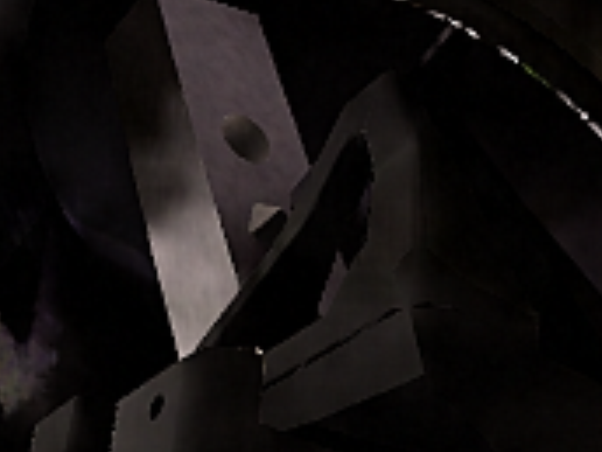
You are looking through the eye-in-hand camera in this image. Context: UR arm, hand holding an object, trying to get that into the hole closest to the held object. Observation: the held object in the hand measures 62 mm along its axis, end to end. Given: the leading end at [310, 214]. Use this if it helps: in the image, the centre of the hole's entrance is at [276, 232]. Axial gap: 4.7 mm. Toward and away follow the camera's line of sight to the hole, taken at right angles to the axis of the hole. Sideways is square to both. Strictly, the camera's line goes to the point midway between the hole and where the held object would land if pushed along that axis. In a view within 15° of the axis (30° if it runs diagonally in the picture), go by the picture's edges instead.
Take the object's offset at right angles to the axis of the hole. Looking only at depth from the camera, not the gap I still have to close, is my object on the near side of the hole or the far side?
It's on the far side.
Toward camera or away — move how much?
6.3 mm toward the camera.
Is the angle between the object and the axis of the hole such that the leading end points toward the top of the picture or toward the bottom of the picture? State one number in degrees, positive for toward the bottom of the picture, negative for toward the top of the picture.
8.8
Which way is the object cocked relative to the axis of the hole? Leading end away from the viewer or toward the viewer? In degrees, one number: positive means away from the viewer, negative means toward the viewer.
-12.1
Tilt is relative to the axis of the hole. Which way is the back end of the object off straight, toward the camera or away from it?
Away from the camera, by 12.1°.
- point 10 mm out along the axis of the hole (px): [307, 206]
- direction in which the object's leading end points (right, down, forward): [-0.61, 0.73, 0.31]
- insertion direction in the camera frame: [-0.65, 0.57, 0.51]
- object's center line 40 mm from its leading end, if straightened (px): [449, 96]
